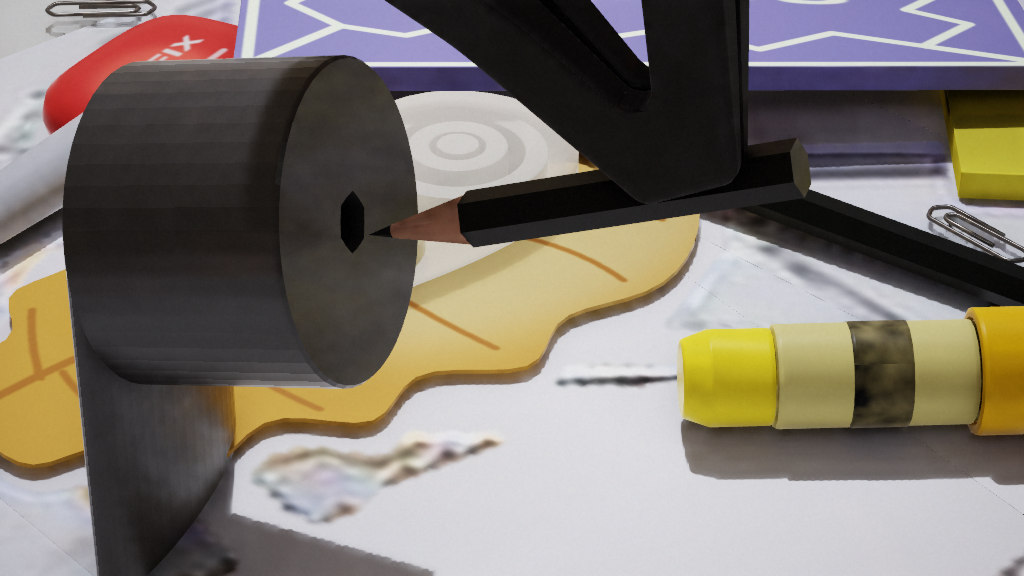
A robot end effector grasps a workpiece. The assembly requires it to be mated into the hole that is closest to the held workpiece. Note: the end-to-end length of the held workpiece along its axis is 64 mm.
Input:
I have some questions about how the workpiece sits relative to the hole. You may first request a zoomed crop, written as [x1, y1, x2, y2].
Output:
[260, 50, 600, 390]
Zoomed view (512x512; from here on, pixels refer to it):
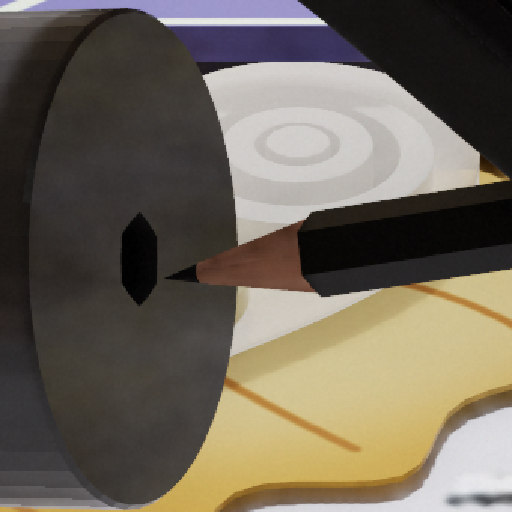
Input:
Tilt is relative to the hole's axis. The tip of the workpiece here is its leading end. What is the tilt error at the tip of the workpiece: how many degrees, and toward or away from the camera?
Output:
4° away from the camera
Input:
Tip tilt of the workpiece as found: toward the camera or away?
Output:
As found, the tip is tilted 4° away from the camera.
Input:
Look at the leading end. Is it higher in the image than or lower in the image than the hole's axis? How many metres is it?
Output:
0.0018 m lower
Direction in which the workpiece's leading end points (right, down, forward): [-0.90, 0.13, 0.43]
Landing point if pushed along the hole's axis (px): [137, 278]
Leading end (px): [163, 278]
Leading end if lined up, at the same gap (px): [165, 259]
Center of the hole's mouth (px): [139, 259]
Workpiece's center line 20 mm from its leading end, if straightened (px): [362, 278]
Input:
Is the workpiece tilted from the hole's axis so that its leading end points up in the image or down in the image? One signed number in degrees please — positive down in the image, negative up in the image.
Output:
8
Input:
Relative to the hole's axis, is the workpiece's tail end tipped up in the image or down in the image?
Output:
Up
